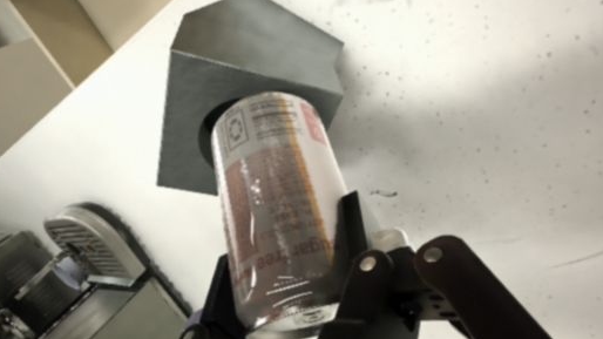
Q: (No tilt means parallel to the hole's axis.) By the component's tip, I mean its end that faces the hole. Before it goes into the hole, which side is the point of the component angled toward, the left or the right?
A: It's angled toward the left.
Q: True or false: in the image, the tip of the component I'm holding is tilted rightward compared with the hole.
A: False
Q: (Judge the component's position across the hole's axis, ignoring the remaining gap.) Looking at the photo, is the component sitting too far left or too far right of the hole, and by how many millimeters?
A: Too far right, 8 mm
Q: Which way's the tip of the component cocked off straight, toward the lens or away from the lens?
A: Toward
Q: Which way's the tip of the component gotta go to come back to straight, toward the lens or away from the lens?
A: Away
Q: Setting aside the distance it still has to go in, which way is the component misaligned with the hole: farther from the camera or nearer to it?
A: Nearer
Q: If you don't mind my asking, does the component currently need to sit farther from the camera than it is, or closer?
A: farther
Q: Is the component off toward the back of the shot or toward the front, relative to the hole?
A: Toward the front
